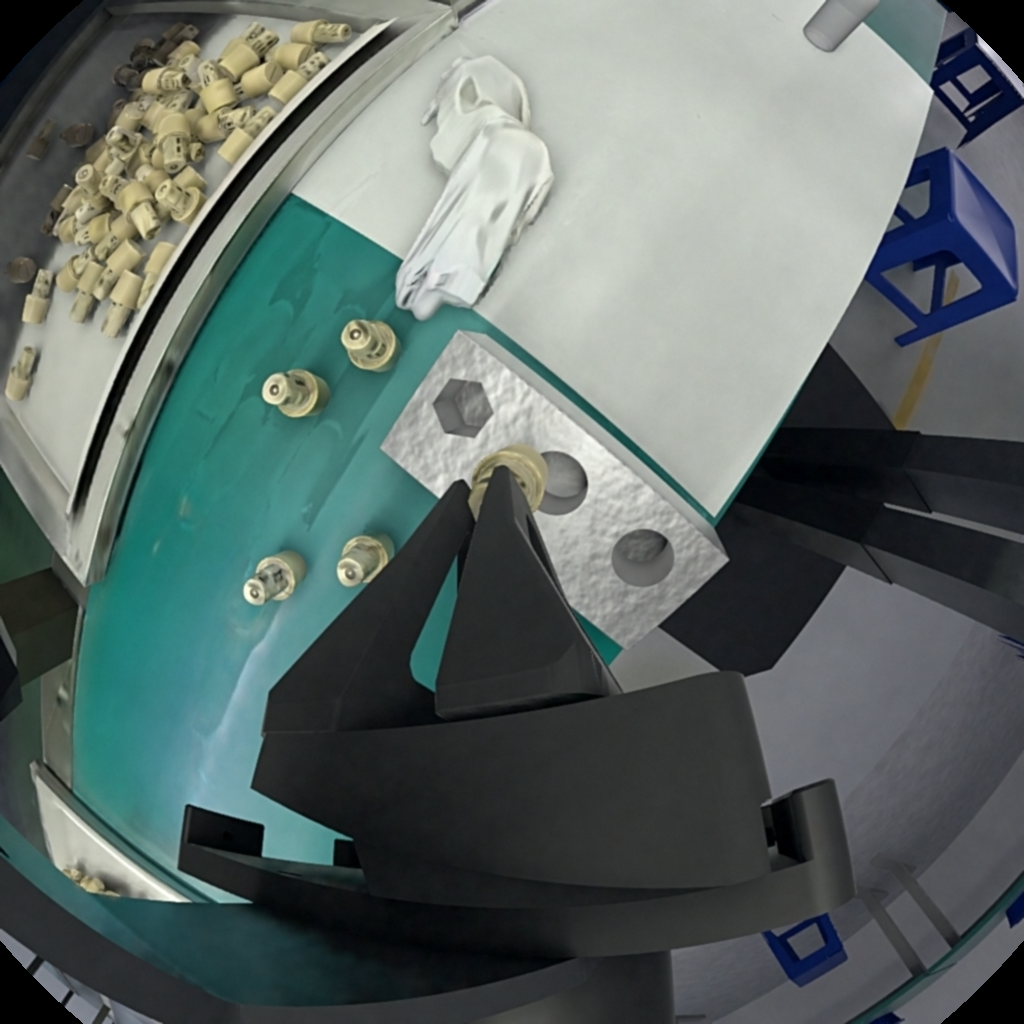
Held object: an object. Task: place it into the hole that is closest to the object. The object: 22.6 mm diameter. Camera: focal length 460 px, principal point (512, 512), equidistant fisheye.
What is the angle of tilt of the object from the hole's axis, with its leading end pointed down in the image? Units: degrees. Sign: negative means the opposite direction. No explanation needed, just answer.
-1

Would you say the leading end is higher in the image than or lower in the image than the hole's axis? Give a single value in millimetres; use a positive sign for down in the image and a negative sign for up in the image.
-6.1

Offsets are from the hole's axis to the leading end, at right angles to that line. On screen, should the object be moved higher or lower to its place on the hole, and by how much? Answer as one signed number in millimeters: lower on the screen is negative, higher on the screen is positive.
-6.1 mm

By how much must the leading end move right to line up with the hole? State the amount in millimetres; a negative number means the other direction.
10.9

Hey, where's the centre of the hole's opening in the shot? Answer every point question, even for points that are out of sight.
(554, 483)

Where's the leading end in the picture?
(519, 472)

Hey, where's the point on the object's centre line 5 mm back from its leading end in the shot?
(516, 475)

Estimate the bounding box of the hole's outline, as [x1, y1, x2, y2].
[521, 450, 588, 515]

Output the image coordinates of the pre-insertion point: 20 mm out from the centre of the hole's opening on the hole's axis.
(545, 499)

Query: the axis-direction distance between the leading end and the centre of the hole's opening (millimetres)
10.0

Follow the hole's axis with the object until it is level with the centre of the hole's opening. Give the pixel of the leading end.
(525, 465)

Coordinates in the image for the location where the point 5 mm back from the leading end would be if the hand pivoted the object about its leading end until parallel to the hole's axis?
(516, 475)

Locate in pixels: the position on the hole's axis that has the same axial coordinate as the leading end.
(550, 491)

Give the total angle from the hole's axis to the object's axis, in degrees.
1
